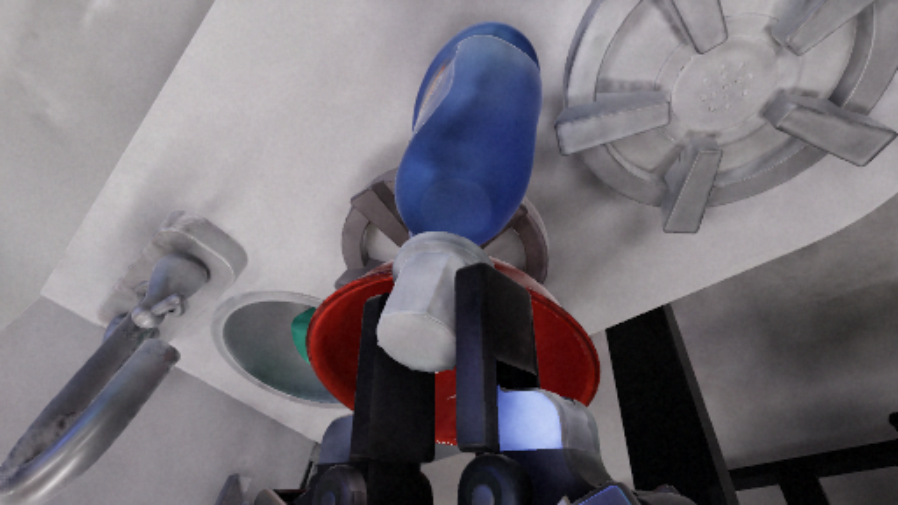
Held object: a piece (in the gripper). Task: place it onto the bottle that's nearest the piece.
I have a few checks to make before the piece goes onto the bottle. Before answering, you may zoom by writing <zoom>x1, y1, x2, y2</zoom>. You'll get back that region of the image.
<zoom>360, 120, 660, 420</zoom>
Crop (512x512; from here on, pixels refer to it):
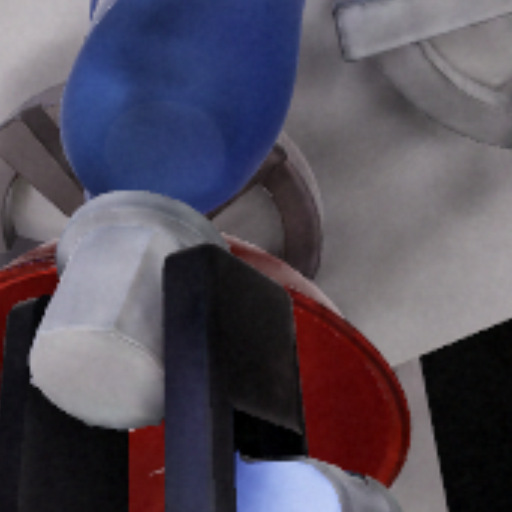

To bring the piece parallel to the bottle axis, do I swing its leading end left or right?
left

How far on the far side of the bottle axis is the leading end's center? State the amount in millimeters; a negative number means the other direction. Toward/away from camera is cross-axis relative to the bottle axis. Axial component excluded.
-5.1

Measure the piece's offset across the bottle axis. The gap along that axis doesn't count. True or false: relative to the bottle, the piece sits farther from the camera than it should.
False
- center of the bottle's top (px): (163, 156)
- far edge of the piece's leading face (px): (136, 319)
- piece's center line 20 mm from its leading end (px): (108, 359)
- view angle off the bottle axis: 36 deg
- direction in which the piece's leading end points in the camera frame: [0.25, -0.60, 0.76]
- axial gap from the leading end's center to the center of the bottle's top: 33.5 mm
